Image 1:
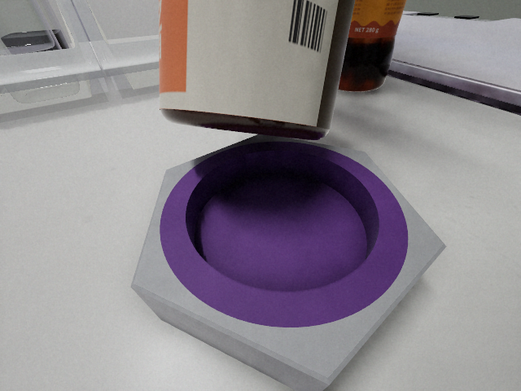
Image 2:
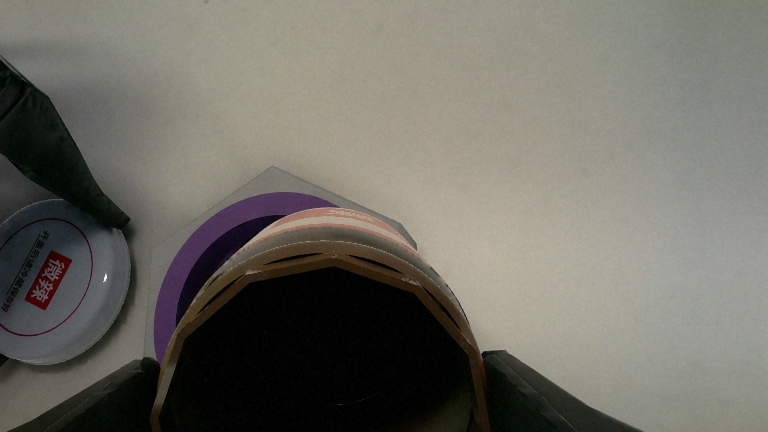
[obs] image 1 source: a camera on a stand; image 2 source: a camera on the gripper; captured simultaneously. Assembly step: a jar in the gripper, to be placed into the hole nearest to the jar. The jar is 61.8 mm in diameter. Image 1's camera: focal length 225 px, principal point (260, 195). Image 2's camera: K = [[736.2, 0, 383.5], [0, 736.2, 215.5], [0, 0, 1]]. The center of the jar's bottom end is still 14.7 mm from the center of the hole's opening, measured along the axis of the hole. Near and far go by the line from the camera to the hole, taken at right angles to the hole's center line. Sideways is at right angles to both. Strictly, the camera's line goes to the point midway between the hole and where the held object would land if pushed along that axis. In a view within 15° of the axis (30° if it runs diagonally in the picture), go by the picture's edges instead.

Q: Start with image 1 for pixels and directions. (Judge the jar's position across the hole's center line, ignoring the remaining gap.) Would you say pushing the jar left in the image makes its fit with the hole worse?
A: Yes
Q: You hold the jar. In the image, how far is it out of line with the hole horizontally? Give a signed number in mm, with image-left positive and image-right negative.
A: +11.9 mm
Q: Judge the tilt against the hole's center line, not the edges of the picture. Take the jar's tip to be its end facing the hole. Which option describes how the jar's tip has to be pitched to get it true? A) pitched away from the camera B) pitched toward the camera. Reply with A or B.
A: A
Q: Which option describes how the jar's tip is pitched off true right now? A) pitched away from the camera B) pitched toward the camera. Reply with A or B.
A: B
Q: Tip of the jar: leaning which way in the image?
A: Left
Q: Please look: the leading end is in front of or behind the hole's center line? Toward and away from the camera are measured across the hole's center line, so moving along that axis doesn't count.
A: Behind
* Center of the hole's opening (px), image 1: (279, 199)
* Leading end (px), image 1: (246, 132)
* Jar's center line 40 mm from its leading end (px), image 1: (257, 10)
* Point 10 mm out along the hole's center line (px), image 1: (280, 177)
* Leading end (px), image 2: (329, 311)
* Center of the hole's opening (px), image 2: (268, 312)
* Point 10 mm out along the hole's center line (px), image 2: (255, 306)
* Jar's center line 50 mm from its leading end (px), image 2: (327, 354)
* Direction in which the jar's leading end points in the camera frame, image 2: [-0.06, -0.07, 1.00]
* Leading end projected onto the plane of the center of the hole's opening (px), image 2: (344, 320)
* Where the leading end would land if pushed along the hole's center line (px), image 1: (248, 163)
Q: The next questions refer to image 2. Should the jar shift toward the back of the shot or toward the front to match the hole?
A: Toward the back
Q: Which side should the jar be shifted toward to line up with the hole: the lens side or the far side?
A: the far side
